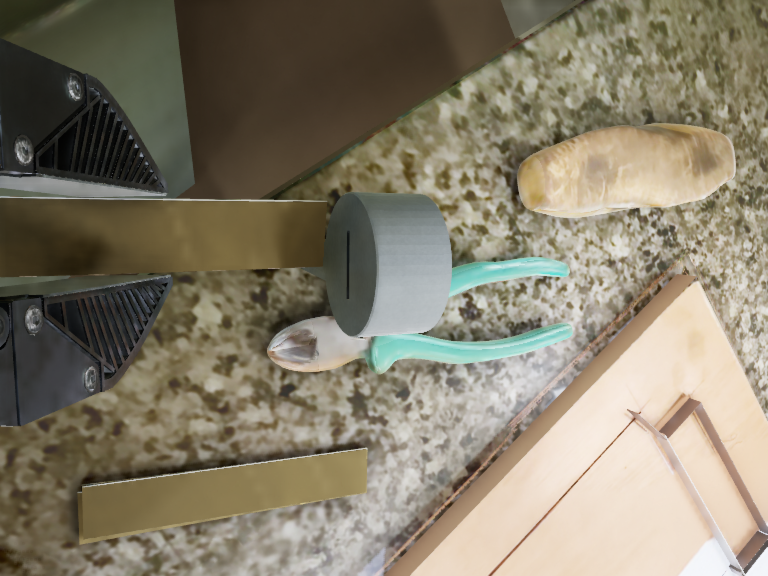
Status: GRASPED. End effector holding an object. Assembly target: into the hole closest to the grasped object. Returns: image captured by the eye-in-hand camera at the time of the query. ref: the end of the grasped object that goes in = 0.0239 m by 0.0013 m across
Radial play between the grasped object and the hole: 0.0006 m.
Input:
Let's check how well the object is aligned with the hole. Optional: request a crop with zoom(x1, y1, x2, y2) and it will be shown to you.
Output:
zoom(0, 20, 420, 440)
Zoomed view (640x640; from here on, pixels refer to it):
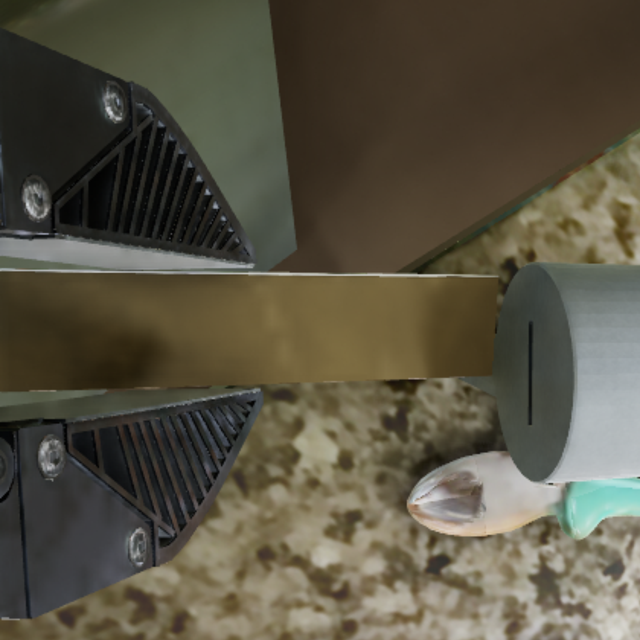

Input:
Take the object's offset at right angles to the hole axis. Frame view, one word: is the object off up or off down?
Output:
up

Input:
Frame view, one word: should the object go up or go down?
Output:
down
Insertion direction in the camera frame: [0.91, -0.04, 0.41]

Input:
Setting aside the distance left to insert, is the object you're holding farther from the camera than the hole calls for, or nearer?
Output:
Nearer

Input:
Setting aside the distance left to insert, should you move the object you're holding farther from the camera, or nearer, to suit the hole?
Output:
Farther
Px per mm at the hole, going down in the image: 4.2
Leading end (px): (494, 326)
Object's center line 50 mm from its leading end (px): (268, 327)
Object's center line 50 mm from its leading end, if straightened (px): (268, 326)
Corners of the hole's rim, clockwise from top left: (528, 321), (532, 321), (531, 426), (528, 425)
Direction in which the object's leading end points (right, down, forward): [0.91, -0.04, 0.42]

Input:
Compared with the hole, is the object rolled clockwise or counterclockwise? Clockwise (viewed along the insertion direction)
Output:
Clockwise
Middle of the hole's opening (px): (530, 373)

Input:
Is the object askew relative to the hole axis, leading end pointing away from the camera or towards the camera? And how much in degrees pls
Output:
0°

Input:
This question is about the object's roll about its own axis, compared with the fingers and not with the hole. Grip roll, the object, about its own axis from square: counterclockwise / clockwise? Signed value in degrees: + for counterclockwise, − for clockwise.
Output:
-14
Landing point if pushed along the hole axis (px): (533, 326)
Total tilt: 1°
